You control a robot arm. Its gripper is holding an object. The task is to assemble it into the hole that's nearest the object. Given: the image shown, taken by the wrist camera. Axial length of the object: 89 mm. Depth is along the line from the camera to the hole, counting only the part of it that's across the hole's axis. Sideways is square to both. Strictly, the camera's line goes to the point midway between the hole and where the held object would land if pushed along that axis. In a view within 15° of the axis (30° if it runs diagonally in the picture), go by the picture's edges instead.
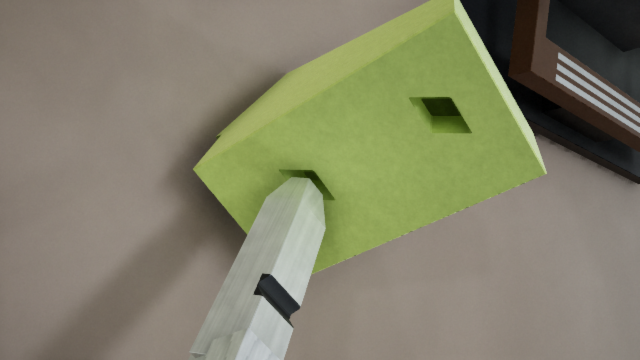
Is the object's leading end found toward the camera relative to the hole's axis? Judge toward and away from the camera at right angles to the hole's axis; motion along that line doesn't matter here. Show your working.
Leading end at (307, 185), hole at (307, 185)
Gap along the axis ≈ 3.0 mm
Pushed straight in, it lands at (309, 180)
Its miss has a component of 5.3 px toward the camera
Scale that way ≈ 3.06 px/mm
Offset = 5.3 / 3.06 = 1.7 mm
So: yes
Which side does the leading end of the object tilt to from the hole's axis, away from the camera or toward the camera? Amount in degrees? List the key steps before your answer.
If it were straight, the object would be seen about 33° from end-on
It's seen about 38° from end-on
Its tail end leans 38 - 33 = 5° away from the camera, so its leading end points toward the camera
So: toward, 5°
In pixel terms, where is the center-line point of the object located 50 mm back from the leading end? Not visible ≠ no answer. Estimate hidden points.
(247, 333)
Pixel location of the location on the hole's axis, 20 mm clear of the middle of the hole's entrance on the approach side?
(289, 226)
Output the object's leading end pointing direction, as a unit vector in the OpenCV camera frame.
[0.21, -0.56, 0.80]
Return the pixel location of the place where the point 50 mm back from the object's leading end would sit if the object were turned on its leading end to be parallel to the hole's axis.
(249, 319)
